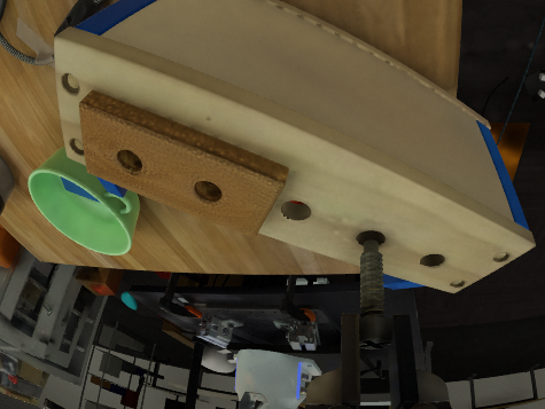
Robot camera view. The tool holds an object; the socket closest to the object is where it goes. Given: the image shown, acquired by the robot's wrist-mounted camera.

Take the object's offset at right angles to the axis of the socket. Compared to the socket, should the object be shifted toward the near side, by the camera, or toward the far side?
Toward the near side, 1.9 mm.

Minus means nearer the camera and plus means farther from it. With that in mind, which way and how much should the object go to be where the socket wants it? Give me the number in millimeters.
-1.9 mm

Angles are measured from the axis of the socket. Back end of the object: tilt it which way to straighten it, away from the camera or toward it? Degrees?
Toward the camera, 2°
